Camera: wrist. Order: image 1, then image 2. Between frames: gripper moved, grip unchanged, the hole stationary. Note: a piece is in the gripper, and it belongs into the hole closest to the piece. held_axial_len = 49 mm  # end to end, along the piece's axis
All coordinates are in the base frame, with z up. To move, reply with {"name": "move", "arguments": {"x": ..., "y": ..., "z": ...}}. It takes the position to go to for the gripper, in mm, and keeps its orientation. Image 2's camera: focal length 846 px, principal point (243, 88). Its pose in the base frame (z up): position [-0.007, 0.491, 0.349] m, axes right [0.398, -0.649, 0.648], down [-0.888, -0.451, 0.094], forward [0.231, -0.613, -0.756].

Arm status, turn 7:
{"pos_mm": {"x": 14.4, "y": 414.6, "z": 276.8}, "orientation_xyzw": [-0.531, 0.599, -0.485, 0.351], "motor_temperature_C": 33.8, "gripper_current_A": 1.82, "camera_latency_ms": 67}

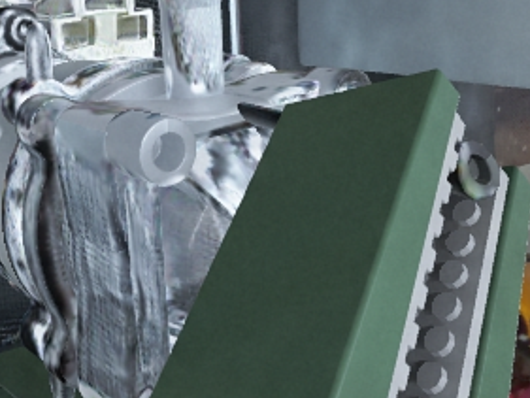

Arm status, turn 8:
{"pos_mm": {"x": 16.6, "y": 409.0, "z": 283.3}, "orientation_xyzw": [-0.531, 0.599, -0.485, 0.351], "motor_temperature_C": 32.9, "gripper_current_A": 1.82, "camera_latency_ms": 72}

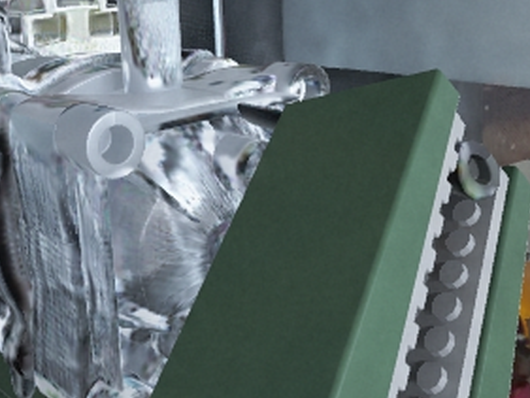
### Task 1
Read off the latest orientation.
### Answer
[-0.531, 0.599, -0.485, 0.351]
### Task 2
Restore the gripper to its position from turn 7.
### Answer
{"name": "move", "arguments": {"x": 14.4, "y": 414.6, "z": 276.8}}
